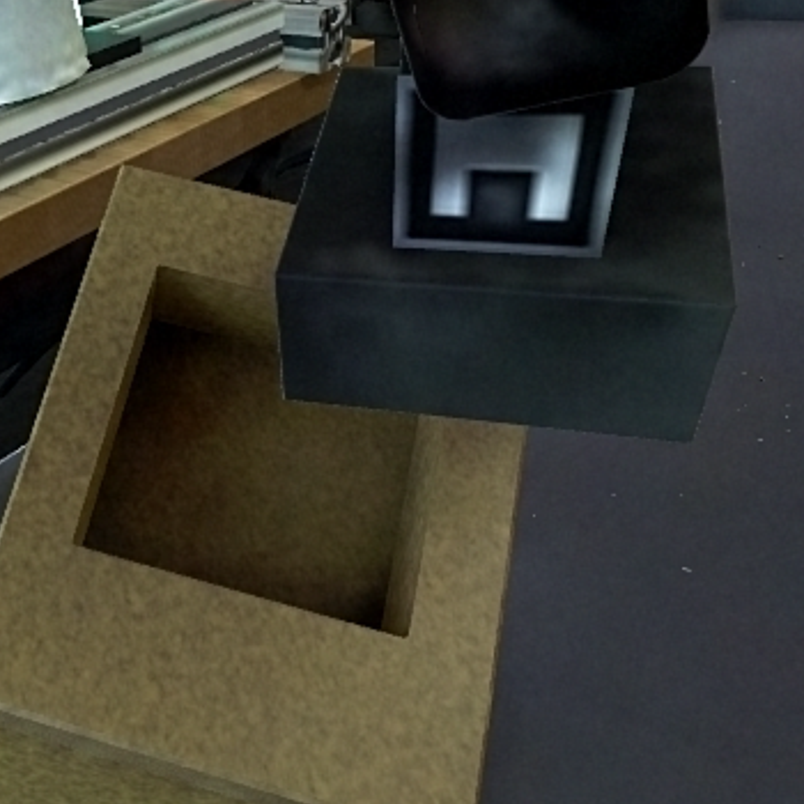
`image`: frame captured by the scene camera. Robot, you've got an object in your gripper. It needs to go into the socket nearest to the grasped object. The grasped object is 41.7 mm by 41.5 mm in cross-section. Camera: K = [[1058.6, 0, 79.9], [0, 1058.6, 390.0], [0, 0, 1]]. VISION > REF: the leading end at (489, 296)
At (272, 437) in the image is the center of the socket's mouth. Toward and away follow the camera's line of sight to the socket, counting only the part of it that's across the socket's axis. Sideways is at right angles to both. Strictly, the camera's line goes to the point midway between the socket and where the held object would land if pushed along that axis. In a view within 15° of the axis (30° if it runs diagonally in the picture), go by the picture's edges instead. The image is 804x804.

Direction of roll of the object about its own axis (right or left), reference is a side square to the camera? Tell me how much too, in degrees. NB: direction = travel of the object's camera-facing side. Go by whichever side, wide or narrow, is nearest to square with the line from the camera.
0°
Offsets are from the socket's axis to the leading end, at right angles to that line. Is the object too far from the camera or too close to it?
Too far from the camera, by 19 mm.
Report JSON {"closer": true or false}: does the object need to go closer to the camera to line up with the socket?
{"closer": true}
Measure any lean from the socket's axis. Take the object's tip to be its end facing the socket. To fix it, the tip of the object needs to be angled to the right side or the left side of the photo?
It needs to be angled to the left side.
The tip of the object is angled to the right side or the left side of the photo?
It is angled to the right side.
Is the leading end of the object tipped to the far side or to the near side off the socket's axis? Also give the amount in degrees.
near side, 12°
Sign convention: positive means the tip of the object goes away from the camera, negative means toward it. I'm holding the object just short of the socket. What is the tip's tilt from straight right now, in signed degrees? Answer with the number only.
-12
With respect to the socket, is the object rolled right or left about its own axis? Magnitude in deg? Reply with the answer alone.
left, 1°
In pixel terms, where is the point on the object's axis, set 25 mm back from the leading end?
(509, 114)
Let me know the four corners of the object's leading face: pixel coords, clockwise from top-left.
(341, 188), (679, 200), (694, 446), (282, 401)
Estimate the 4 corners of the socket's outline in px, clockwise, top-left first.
(156, 263), (458, 338), (409, 639), (71, 544)
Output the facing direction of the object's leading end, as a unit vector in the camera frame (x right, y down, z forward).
[0.19, 0.70, 0.69]
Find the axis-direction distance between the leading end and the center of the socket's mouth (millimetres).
24 mm
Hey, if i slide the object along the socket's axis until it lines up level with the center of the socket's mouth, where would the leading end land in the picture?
(430, 380)
